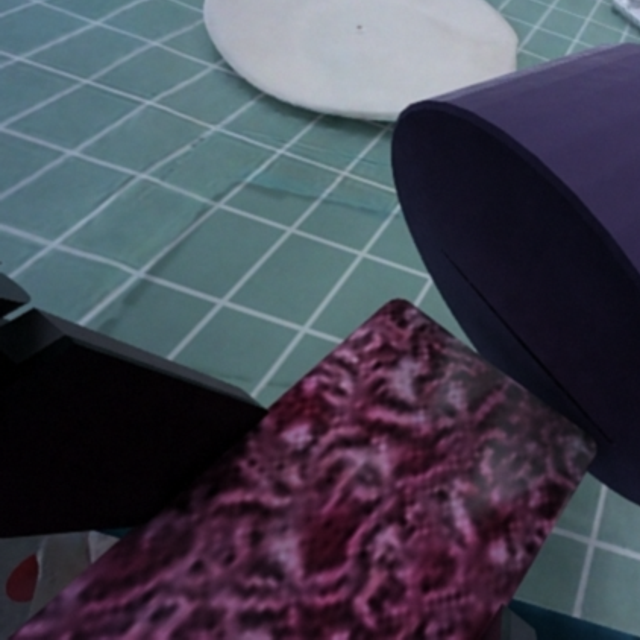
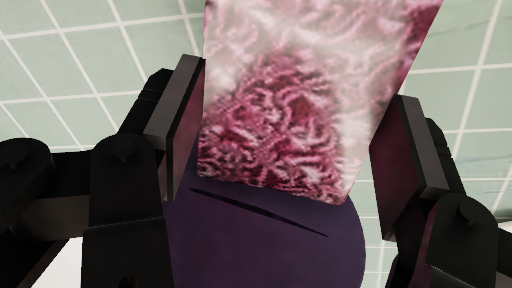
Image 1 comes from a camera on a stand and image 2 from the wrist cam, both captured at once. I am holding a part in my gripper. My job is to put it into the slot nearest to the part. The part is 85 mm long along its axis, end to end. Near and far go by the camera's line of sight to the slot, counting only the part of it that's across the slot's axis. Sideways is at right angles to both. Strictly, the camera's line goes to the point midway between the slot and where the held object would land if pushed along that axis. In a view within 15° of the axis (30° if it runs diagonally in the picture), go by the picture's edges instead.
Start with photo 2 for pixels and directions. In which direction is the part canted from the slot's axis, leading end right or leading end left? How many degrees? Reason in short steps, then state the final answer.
Leading end at x=269, y=190
50 mm back along its center line: x=298, y=82
If it were straight, that would be at x=335, y=96
The difference has a component of 38.3 px left
At about 3.47 px/mm, that's 38.3 / 3.47 = 11.0 mm
Its rear end leans asin(11.0 / 50) = 13° that way, so its leading end points right
Final answer: Right, 13°
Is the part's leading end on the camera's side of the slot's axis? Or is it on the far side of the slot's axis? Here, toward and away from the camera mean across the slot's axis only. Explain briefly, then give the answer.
Photo 2: leading end at x=269, y=190, slot at x=260, y=211
Photo 1: leading end at x=497, y=367, slot at x=521, y=342
Let g be the gap along the axis, d the offset away from photo 2's camera, and s the offset to the right in photo 2
s ≈ -1.8 mm
In photo 2 it looks 8.4 mm out along the axis: 0.61 g + 0.79 d + 0.01 s = 8.4
In photo 1 it looks 7.3 mm out along the axis: 0.96 g + 0.29 d - 0.03 s = 7.3
Solving: g = 5.6 mm, d = 6.3 mm
Final answer: Far side
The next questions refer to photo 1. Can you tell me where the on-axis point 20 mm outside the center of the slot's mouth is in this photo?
x=437, y=404
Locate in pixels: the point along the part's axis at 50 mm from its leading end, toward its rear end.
x=288, y=615
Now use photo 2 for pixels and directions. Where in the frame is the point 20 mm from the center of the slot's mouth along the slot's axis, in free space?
x=282, y=181
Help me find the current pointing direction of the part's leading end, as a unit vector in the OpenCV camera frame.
[-0.14, 0.71, 0.69]
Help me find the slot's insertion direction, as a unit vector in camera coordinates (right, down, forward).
[-0.35, 0.62, 0.70]
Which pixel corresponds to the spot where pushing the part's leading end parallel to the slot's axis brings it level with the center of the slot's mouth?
x=264, y=198
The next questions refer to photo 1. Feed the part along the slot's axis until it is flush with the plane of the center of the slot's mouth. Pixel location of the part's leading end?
x=517, y=351
